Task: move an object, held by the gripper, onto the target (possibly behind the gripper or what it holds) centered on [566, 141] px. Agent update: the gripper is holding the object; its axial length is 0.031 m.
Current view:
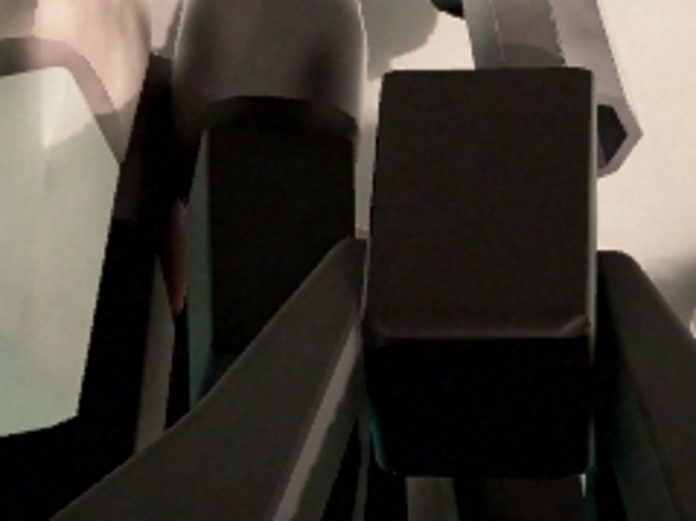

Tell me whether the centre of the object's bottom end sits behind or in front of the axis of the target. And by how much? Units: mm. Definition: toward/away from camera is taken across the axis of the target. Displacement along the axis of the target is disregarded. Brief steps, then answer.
Leading end at (491, 157), target at (566, 141)
Gap along the axis ≈ 4.1 mm
Pushed straight on, it lands at (485, 124)
Its miss has a component of 32.4 px toward the viewer
Scale that way ≈ 6.88 px/mm
Offset = 32.4 / 6.88 = 4.7 mm
Answer: in front, 4.7 mm
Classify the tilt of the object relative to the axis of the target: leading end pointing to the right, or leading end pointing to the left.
right
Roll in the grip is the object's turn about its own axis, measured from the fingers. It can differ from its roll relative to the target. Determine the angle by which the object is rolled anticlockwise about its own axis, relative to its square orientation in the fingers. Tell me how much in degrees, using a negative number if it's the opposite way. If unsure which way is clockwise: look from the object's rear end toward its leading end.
5
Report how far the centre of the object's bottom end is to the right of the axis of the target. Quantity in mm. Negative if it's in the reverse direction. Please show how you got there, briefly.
Leading end at (491, 157), target at (566, 141)
Gap along the axis ≈ 4.1 mm
Pushed straight on, it lands at (485, 124)
Its miss has a component of 75.5 px to the left
Scale that way ≈ 10.34 px/mm
Offset = 75.5 / 10.34 = 7.3 mm
Answer: -7.3
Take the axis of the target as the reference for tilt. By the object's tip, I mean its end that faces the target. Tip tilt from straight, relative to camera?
14° away from the camera.
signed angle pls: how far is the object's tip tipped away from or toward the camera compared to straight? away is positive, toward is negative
+14°
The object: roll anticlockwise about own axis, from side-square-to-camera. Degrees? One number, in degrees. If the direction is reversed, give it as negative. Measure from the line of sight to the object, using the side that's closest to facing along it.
5
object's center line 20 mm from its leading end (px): (484, 304)
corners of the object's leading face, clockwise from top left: (379, 69), (596, 66), (597, 239), (395, 239)
